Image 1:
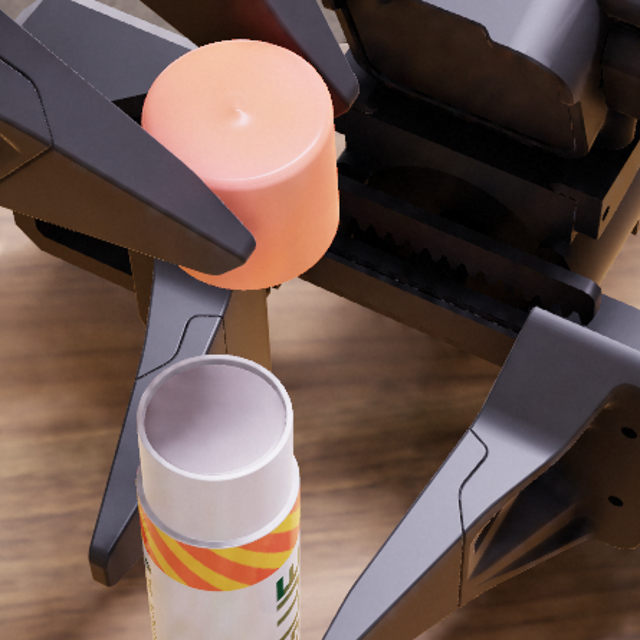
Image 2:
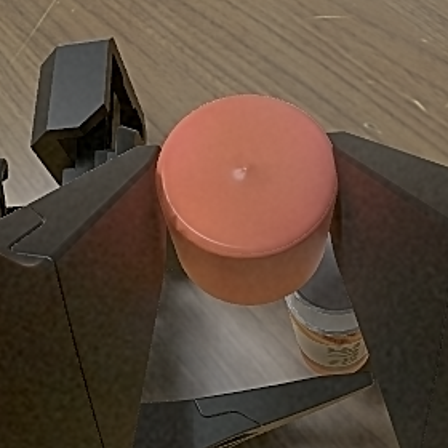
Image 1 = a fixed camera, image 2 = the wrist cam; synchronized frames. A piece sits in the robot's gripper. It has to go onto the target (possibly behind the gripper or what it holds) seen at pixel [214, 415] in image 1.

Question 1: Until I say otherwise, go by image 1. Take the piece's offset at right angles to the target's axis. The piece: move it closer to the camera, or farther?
Closer
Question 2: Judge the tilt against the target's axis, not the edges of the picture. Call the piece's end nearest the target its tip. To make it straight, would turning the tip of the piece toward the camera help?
Yes
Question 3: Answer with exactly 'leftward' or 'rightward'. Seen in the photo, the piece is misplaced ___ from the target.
rightward
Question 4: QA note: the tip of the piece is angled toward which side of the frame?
Right
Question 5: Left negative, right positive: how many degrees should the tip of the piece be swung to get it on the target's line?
-3°
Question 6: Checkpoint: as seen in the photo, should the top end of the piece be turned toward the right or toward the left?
right
